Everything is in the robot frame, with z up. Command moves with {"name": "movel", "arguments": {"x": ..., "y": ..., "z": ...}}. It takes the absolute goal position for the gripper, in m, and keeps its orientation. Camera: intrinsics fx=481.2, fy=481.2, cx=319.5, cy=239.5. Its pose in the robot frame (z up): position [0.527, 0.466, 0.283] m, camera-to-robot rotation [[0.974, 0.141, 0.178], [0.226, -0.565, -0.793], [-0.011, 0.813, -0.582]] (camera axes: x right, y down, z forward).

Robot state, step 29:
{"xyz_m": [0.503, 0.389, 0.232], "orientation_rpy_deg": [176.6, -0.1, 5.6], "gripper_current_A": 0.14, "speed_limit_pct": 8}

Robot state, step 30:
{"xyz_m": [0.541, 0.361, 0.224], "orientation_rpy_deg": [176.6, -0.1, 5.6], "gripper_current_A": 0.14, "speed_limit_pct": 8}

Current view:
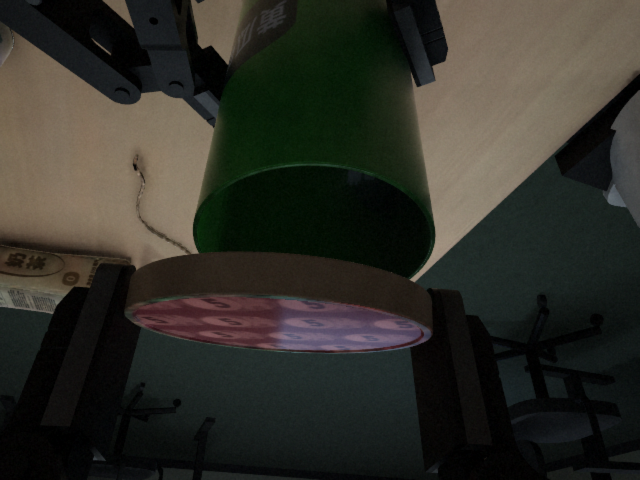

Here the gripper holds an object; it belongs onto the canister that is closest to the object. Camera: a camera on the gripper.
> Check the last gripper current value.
0.14 A

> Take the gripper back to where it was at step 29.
{"name": "movel", "arguments": {"x": 0.503, "y": 0.389, "z": 0.232}}

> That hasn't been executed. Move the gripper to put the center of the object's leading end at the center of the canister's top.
{"name": "movel", "arguments": {"x": 0.549, "y": 0.357, "z": 0.205}}

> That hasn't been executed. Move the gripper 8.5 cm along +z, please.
{"name": "movel", "arguments": {"x": 0.541, "y": 0.361, "z": 0.309}}
